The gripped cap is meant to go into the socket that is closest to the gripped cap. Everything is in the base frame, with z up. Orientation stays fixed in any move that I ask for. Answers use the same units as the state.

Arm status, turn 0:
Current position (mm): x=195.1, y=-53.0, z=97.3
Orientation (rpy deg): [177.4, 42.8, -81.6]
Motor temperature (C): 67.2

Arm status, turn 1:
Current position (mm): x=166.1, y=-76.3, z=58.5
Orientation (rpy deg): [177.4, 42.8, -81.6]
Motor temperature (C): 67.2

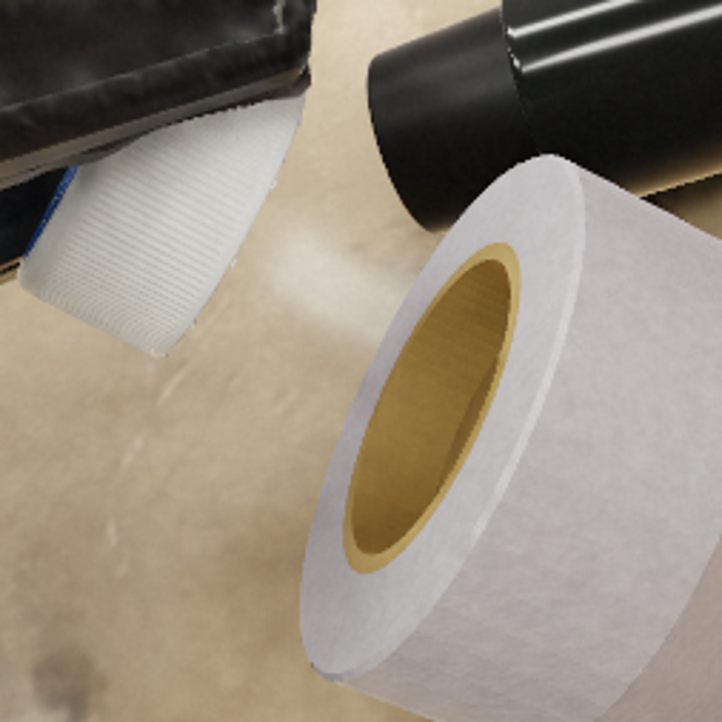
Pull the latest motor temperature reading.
67.2 C
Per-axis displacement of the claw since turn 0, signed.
x=-29.0, y=-23.3, z=-38.8
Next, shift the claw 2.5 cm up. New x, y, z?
x=166.1, y=-76.3, z=83.5
